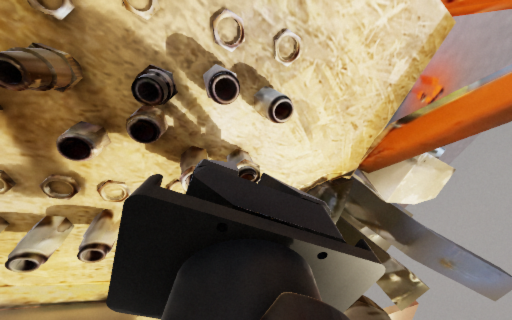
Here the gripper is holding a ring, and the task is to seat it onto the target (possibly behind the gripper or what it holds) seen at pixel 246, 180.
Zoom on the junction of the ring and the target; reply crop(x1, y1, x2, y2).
crop(200, 130, 300, 230)
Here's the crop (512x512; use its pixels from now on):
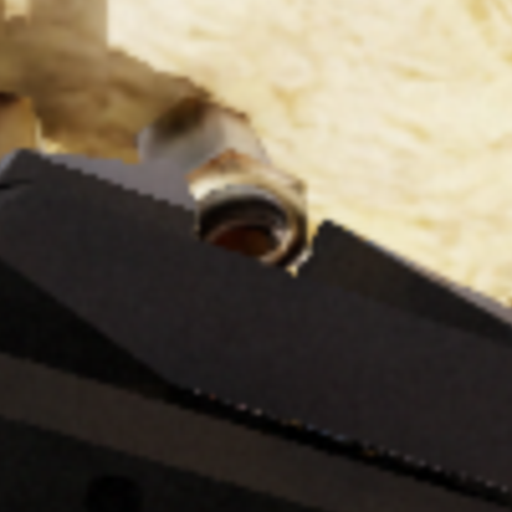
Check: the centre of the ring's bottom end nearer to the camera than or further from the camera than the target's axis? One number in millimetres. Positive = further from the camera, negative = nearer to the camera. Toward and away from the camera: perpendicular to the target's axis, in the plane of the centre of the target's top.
-11.8
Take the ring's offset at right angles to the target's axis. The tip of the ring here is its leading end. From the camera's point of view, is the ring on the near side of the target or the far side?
The near side.
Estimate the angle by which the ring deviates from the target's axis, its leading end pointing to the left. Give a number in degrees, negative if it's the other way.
-14
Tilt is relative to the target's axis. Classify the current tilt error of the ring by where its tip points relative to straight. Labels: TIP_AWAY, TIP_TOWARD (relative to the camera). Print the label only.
TIP_AWAY
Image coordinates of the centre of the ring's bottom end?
(238, 218)
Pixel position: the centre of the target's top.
(238, 260)
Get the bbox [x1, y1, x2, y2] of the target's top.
[184, 213, 291, 304]
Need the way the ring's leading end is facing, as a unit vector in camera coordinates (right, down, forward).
[-0.01, -0.47, 0.88]
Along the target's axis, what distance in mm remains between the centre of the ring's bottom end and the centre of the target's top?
3.8 mm
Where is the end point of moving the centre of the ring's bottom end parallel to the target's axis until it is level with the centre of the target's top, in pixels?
(233, 207)
